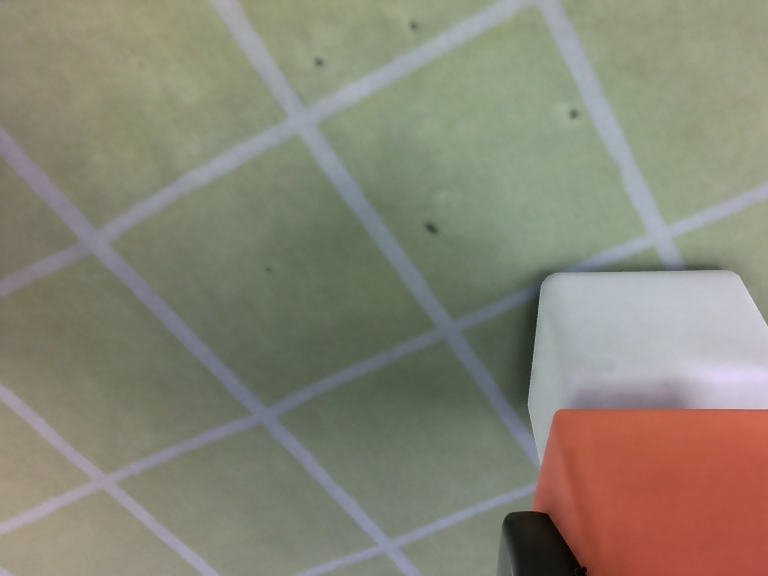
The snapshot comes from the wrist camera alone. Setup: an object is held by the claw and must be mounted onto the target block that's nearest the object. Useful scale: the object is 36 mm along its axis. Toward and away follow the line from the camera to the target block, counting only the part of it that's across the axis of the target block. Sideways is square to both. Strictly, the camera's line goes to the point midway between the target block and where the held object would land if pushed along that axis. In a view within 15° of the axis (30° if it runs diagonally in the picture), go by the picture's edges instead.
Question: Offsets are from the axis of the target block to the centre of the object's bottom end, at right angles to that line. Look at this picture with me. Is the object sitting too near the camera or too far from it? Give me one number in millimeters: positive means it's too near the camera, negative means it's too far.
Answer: +8 mm

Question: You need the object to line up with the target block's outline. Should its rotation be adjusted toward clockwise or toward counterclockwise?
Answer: It should be adjusted toward counterclockwise.

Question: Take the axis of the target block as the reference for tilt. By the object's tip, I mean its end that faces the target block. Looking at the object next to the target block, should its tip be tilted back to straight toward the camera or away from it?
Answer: Its tip should be tilted back away from the camera.

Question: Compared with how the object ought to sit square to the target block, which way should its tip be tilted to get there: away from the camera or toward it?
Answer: Away from the camera

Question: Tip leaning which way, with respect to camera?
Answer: Toward the camera.

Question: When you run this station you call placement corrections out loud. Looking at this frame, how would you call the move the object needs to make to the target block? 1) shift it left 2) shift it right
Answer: 2

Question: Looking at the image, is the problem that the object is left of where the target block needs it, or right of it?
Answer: It's left of it.

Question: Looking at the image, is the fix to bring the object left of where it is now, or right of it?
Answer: The fix is to bring it right.
